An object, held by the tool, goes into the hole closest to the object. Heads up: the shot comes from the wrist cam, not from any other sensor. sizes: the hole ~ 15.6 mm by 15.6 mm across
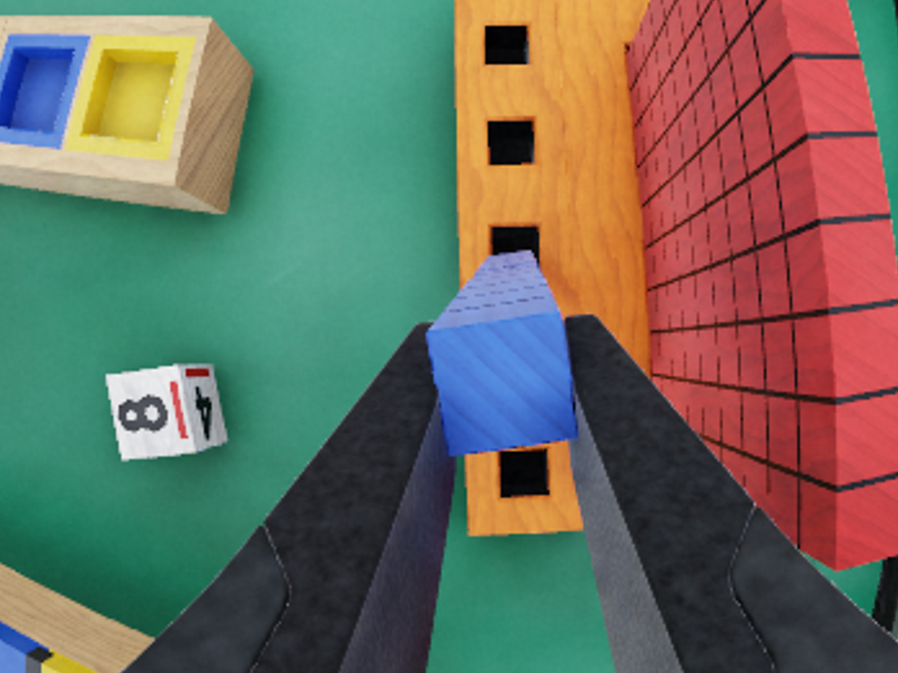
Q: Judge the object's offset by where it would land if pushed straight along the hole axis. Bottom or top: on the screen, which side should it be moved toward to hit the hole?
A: top
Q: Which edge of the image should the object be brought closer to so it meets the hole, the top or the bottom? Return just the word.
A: top
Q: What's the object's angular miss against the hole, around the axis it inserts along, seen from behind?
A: 7 degrees counterclockwise
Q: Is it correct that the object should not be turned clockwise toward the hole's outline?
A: No
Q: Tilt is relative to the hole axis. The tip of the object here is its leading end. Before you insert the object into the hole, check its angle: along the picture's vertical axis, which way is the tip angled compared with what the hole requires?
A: Up
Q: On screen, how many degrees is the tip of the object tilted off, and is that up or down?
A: 11°, up
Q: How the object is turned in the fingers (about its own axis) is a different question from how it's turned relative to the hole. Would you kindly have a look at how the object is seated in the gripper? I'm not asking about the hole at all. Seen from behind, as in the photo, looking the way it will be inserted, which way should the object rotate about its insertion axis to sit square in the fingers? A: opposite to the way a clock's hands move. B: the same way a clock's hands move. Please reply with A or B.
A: B
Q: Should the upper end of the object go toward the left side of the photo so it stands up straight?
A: No
